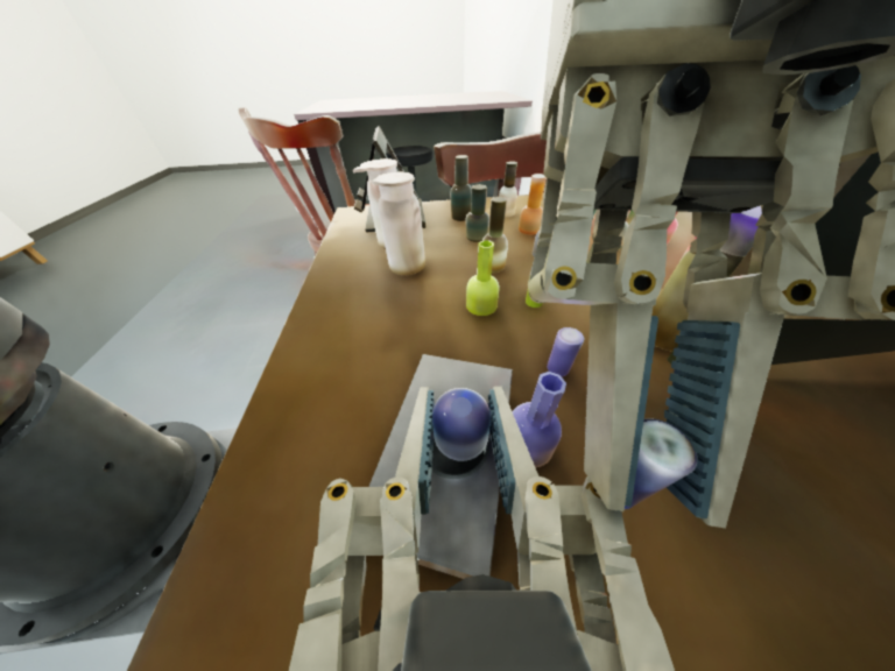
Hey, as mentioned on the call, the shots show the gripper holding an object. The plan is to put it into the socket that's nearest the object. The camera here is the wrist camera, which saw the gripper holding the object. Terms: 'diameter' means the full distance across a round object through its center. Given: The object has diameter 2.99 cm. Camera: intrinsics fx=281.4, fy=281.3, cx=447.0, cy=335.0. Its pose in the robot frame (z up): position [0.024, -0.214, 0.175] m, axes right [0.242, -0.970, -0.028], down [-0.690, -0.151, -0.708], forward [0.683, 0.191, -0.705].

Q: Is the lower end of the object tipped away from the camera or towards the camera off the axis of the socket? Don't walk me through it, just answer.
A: away

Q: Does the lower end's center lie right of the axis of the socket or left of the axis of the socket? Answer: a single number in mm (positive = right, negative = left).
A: 3.9

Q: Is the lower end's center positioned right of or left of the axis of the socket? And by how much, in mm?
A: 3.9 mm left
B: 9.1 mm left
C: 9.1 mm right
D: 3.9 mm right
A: D

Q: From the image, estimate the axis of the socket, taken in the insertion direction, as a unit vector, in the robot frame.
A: [0.00, 0.00, -1.00]

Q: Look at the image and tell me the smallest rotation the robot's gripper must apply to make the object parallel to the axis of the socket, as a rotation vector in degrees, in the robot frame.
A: [-1, 4, 0]

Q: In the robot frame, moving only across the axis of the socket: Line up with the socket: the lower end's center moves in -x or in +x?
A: -x

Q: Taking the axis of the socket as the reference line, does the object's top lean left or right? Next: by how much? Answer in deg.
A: left, 0.1°

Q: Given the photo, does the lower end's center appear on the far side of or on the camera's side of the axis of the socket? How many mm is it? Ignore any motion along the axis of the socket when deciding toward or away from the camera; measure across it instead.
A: far side, 3.5 mm

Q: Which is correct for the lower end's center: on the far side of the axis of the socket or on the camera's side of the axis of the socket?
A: far side

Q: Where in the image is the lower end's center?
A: (461, 434)

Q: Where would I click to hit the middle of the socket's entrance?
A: (454, 440)

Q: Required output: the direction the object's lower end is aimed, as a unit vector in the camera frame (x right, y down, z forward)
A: [0.03, 0.66, 0.75]

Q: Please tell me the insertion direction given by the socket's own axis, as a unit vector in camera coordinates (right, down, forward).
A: [0.03, 0.71, 0.71]

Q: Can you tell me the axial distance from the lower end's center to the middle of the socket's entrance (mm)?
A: 0.9 mm

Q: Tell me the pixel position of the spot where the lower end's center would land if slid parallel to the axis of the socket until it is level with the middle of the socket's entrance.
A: (461, 434)
